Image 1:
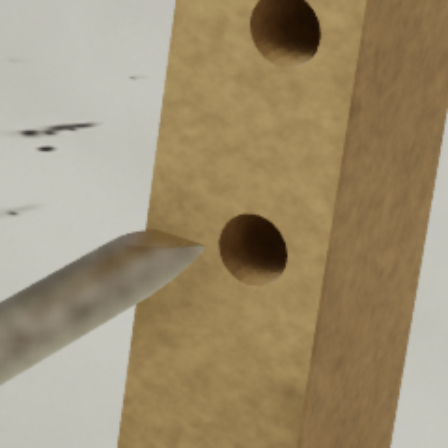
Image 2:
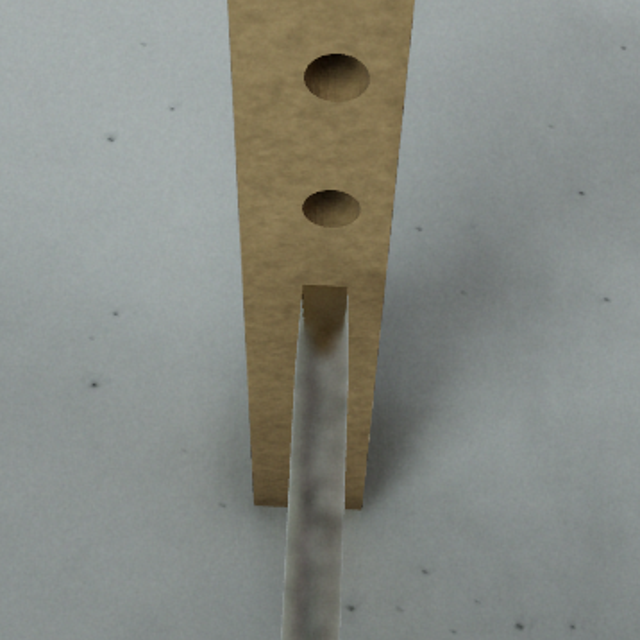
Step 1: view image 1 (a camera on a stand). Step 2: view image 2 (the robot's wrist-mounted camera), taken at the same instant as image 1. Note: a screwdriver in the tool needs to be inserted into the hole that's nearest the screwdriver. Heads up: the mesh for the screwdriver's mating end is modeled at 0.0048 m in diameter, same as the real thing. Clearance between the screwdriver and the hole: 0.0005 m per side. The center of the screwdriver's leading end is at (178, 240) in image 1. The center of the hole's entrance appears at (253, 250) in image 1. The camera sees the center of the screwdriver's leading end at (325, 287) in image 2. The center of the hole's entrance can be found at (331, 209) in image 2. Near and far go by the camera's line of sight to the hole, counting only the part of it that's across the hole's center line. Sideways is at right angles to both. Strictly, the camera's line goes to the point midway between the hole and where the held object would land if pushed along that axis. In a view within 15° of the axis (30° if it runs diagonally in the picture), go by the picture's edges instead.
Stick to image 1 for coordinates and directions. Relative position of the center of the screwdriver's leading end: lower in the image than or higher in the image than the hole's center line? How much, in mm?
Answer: Higher, 4 mm
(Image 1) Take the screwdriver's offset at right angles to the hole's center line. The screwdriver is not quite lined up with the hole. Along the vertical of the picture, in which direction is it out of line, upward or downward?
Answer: Upward
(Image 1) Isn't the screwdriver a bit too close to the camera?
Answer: Yes
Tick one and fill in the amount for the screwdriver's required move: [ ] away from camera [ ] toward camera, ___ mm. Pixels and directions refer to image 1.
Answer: Away from camera, 3 mm
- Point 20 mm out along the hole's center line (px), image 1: (128, 328)
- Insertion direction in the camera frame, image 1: [0.38, -0.33, 0.87]
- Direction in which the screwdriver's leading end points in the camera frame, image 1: [0.38, -0.32, 0.87]
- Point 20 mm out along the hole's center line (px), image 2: (324, 378)
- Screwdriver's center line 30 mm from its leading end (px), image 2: (312, 582)
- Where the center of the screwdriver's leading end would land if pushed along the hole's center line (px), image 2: (329, 178)
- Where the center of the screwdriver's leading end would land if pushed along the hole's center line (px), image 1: (257, 193)
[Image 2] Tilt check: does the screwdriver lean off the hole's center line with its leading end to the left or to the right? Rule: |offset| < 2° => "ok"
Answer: ok
